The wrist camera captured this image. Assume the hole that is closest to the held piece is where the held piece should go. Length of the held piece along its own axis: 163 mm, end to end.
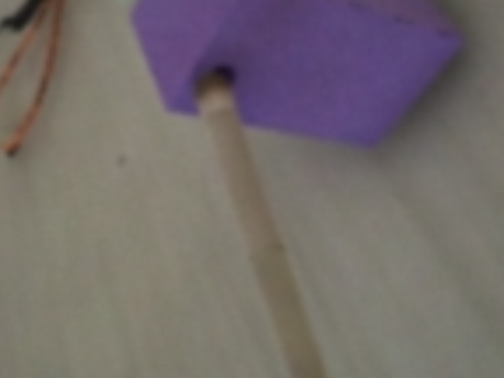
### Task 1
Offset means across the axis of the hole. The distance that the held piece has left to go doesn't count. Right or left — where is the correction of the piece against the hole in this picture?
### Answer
Right
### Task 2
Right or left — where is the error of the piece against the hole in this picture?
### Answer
Left
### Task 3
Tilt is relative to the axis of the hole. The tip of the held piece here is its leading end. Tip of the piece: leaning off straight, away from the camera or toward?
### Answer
Toward
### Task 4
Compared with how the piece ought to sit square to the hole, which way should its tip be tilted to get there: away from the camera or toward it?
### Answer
Away from the camera
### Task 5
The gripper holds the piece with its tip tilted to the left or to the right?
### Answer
The tip is tilted to the right.
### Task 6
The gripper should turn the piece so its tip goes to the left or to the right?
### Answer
So the tip goes to the left.
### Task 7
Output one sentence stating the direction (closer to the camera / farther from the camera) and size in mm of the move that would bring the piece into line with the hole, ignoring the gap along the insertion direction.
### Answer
Move it 4.1 mm farther from the camera.
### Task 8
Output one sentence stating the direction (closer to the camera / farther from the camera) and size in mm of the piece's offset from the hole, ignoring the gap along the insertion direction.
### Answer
The piece is 4.1 mm closer to the camera.
